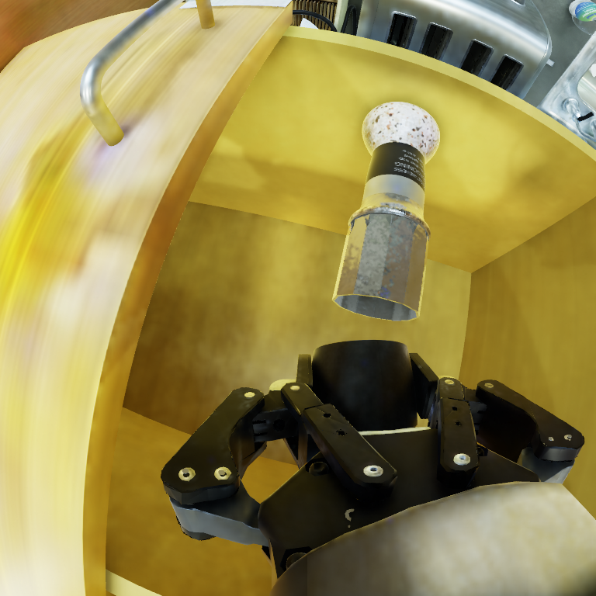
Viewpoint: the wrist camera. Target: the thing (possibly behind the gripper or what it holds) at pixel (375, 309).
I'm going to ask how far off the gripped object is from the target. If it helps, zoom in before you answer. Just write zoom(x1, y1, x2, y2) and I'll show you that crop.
zoom(270, 220, 510, 460)
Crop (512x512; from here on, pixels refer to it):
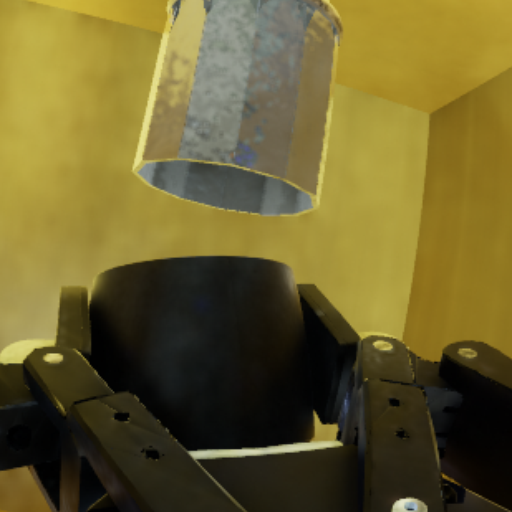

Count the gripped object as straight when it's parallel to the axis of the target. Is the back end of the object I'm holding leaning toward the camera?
Yes.

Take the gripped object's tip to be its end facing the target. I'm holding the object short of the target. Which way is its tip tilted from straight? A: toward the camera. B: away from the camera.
B

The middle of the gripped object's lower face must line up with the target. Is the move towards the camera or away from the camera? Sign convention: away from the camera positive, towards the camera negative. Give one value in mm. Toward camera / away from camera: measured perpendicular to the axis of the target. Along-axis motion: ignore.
+0.8
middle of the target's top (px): (225, 190)
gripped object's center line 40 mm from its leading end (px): (196, 434)
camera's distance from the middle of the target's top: 16.9 cm
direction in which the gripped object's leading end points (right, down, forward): [0.01, -0.94, 0.35]
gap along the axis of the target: 23.9 mm
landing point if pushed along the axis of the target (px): (212, 187)
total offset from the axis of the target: 3.5 mm
